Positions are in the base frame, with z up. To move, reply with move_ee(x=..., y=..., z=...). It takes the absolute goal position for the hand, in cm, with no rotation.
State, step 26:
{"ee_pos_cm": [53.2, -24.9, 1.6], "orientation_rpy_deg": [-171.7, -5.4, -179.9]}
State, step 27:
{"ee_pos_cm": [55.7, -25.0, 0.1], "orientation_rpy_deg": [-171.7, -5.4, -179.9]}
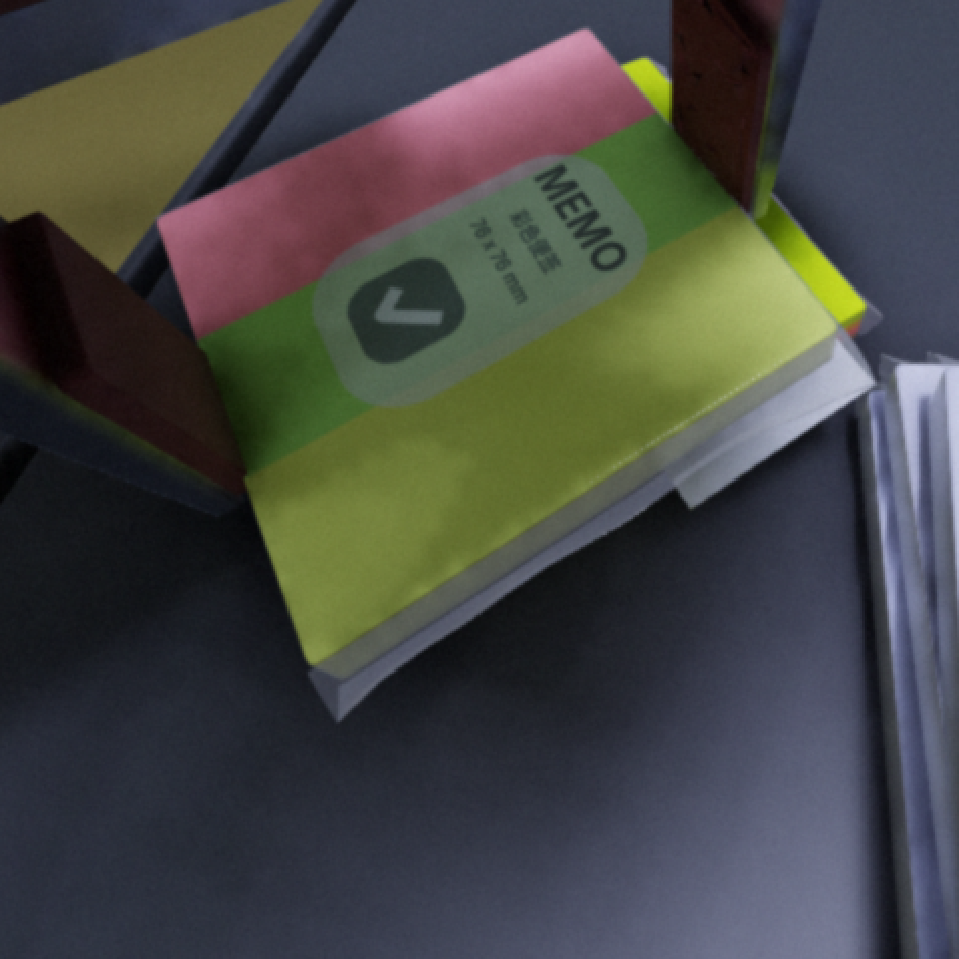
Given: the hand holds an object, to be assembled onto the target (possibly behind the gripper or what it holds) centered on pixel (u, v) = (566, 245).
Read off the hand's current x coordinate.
55.7 cm

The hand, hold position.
move_ee(x=55.7, y=-25.0, z=0.1)

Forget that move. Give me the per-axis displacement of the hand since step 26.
[2.5, -0.1, -1.5]

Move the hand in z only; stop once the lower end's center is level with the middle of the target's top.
move_ee(x=55.7, y=-25.0, z=-0.5)
